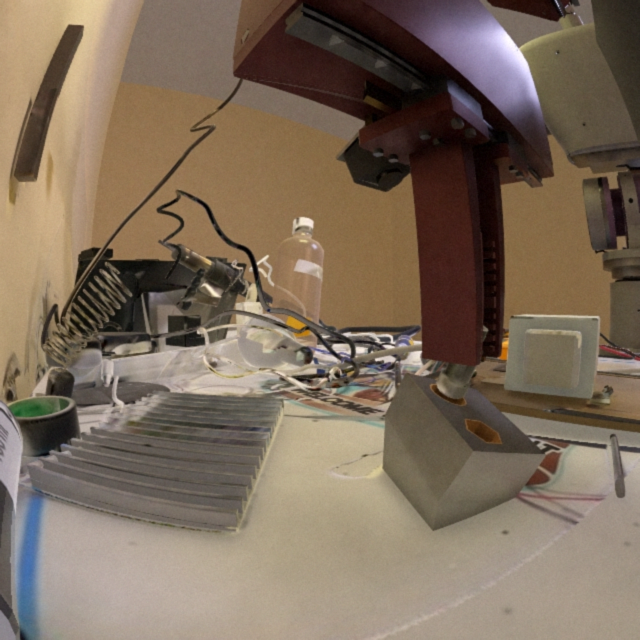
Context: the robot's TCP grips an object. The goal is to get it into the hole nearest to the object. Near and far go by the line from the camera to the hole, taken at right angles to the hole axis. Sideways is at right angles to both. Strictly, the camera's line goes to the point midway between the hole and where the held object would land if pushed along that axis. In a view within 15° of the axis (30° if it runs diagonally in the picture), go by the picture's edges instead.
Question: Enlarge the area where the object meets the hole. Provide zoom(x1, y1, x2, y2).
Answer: zoom(380, 340, 480, 440)
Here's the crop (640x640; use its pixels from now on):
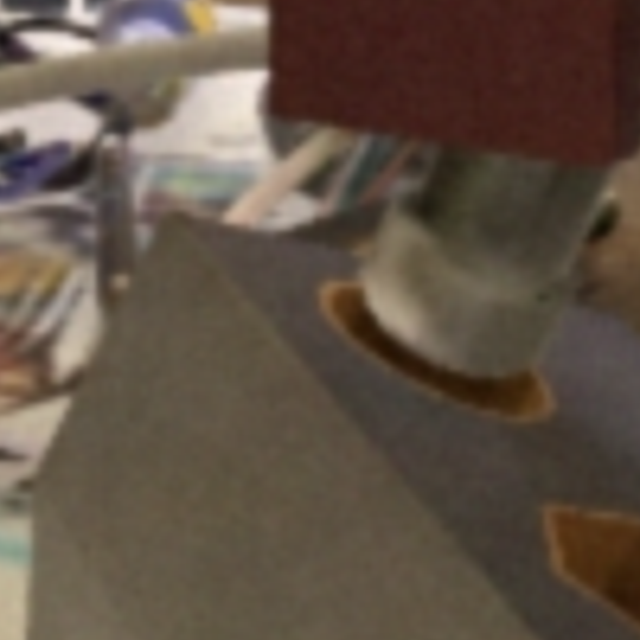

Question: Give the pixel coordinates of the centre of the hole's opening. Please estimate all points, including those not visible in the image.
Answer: [438, 349]

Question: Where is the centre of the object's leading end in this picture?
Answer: [448, 323]

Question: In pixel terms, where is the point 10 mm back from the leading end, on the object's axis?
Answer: [515, 185]

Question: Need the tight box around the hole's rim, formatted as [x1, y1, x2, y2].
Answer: [330, 286, 543, 414]

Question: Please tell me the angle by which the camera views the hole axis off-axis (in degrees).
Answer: 73

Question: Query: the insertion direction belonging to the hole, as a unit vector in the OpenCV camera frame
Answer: [-0.34, 0.91, 0.25]

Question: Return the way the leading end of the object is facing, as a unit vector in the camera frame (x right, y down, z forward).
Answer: [-0.23, 0.89, 0.40]

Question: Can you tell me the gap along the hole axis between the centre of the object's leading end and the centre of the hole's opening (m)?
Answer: 0.0019

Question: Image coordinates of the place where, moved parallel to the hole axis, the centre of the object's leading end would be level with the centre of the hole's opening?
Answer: [434, 349]

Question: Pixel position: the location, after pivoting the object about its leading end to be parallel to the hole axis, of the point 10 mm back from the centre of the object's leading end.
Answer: [521, 177]

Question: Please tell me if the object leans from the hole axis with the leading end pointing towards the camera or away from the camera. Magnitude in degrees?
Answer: 11° away

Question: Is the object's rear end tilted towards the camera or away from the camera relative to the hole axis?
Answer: towards

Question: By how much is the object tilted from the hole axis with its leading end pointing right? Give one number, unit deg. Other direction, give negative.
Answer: 1
